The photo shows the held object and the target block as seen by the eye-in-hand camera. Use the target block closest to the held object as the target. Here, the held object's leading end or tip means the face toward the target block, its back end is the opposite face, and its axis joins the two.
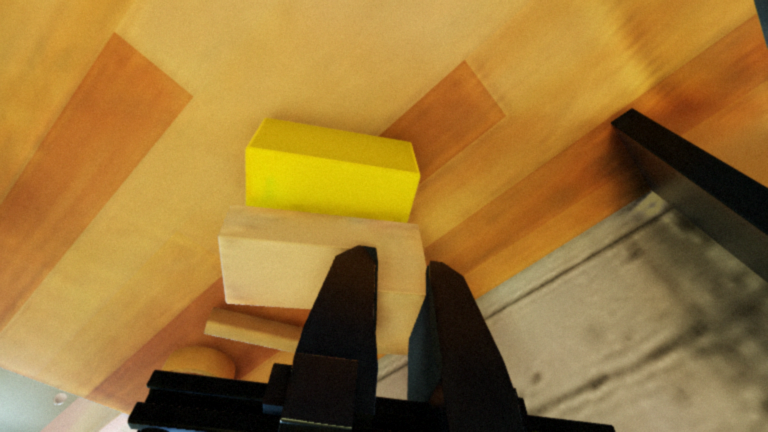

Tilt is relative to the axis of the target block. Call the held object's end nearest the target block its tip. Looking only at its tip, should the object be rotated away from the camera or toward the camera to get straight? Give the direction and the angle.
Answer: Away from the camera, 4.8°
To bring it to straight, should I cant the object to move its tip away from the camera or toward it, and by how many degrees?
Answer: Tip away from the camera, 4.8°
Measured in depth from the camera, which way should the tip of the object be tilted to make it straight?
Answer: Away from the camera
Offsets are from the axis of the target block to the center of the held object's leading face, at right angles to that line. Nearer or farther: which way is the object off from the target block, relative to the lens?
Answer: Farther
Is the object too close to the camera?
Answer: No.
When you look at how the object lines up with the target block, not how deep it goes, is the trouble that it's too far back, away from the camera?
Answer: Yes
